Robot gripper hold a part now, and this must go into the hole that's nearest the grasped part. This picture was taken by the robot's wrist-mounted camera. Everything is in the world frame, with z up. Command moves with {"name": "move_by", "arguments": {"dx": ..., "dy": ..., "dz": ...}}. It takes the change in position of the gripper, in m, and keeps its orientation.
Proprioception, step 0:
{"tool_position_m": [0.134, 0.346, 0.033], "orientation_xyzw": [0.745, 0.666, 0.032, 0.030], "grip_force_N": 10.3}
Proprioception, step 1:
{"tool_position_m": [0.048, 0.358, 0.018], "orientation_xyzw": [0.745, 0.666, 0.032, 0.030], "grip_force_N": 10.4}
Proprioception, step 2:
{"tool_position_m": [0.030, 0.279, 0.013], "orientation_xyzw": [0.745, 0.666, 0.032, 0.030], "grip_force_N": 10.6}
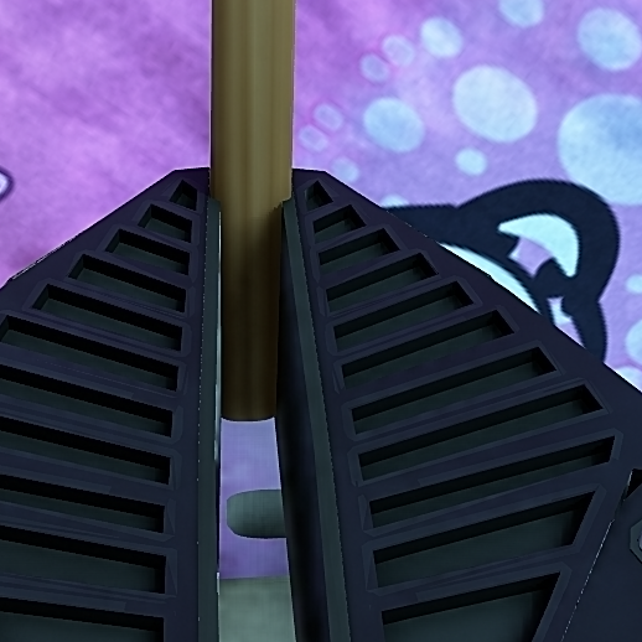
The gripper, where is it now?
[0.030, 0.279, 0.013]

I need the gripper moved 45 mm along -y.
{"name": "move_by", "arguments": {"dx": 0.000, "dy": -0.045, "dz": 0.000}}

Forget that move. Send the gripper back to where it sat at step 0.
{"name": "move_by", "arguments": {"dx": 0.104, "dy": 0.067, "dz": 0.020}}
